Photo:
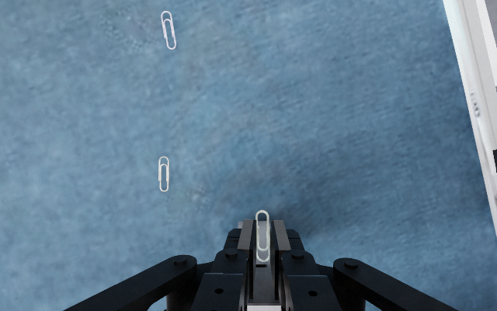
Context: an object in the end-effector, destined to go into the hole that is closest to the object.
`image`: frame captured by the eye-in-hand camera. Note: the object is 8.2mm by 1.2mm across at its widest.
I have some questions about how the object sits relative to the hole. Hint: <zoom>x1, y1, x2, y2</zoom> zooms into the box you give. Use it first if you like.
<zoom>210, 190, 310, 290</zoom>
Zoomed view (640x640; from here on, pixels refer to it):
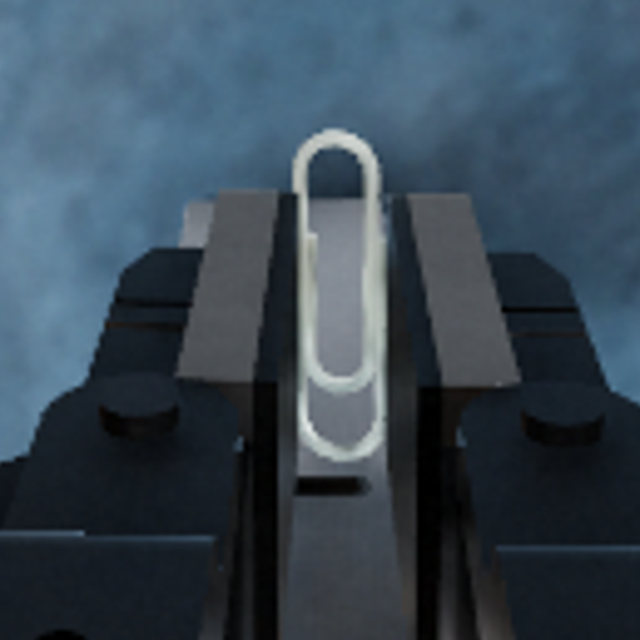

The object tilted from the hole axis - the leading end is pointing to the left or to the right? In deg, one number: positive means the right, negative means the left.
-0.6

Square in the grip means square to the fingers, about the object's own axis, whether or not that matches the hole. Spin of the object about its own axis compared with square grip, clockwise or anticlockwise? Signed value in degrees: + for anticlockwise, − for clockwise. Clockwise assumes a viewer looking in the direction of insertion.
-6.4

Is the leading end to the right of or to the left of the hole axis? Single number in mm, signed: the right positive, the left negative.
3.3

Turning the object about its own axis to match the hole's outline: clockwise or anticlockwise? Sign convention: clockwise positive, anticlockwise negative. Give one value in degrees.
-7.9
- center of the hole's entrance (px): (301, 486)
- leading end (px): (340, 458)
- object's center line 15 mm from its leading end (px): (341, 288)
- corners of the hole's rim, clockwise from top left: (242, 478), (360, 477), (361, 495), (241, 495)
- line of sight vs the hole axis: 63.6 degrees
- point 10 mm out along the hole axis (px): (300, 373)
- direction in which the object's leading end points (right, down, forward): [0.00, 0.99, 0.11]
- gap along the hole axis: 2.4 mm
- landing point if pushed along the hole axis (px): (340, 486)
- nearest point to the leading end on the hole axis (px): (301, 459)
